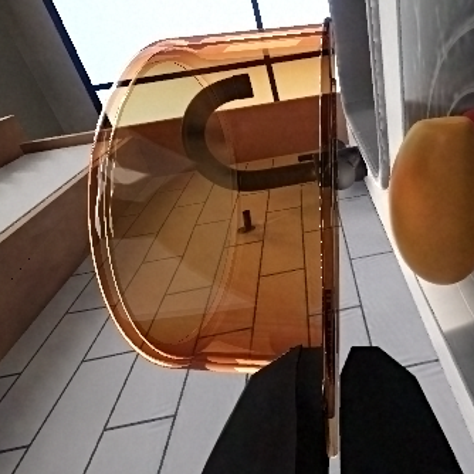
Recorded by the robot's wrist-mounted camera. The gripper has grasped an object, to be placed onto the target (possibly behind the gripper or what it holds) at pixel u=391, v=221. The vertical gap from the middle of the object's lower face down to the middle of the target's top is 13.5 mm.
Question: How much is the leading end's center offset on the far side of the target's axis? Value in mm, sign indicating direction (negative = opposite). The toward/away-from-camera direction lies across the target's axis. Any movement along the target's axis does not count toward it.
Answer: -2.2

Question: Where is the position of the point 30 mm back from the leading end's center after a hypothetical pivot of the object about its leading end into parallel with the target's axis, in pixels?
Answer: (222, 219)

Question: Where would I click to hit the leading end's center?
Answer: (336, 198)

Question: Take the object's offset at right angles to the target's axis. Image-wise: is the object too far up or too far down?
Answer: Too far up

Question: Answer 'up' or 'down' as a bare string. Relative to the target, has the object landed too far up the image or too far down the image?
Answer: up

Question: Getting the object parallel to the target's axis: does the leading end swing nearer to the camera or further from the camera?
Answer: Further

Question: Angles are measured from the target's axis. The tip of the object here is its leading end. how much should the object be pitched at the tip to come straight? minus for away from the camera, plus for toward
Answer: -2°

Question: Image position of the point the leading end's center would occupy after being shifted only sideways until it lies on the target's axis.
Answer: (342, 230)

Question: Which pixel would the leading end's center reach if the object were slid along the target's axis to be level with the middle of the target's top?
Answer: (387, 189)

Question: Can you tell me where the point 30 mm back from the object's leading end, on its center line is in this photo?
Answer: (222, 200)

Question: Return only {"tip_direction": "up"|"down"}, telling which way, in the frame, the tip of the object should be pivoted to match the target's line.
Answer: {"tip_direction": "up"}
